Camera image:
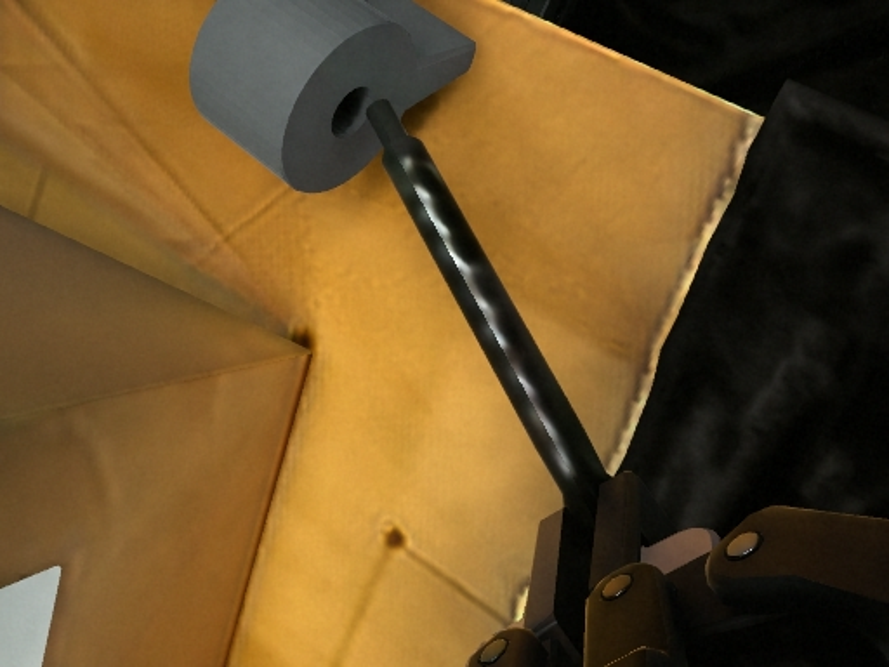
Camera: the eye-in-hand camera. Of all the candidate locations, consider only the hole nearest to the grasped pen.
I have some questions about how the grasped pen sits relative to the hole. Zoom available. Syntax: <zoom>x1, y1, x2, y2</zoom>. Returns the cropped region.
<zoom>300, 20, 570, 290</zoom>
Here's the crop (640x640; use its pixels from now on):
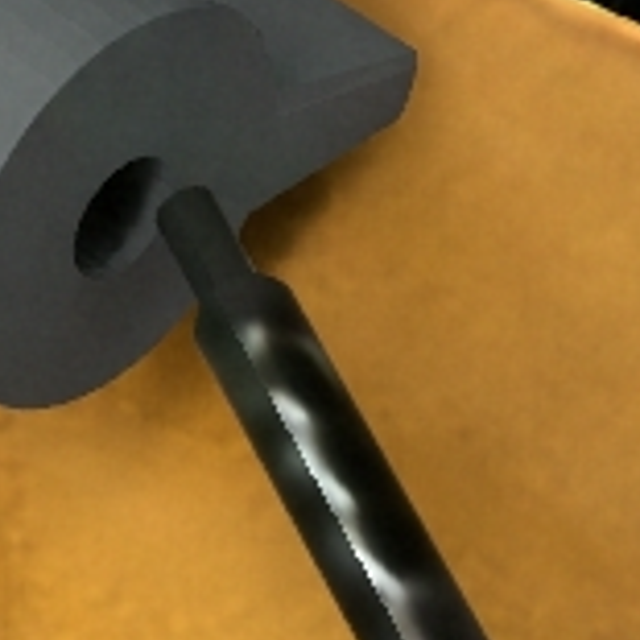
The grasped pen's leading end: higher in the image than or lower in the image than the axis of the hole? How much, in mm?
4.0 mm higher
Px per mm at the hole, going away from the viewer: 5.6
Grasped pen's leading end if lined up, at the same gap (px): (152, 239)
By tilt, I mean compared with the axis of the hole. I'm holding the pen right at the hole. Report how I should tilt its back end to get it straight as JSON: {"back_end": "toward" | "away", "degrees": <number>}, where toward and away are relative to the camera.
{"back_end": "away", "degrees": 7}
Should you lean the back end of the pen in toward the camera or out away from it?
away
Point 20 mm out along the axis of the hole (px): (281, 333)
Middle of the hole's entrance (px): (123, 218)
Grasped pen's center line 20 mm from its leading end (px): (275, 375)
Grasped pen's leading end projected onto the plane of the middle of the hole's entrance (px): (156, 188)
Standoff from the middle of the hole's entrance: 3.7 mm
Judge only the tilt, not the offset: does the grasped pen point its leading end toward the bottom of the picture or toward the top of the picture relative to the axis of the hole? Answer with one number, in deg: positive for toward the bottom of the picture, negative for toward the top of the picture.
-22
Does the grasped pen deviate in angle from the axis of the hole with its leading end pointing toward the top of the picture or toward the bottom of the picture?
Up
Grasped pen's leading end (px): (184, 209)
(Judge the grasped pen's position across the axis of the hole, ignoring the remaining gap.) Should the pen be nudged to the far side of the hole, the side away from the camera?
No
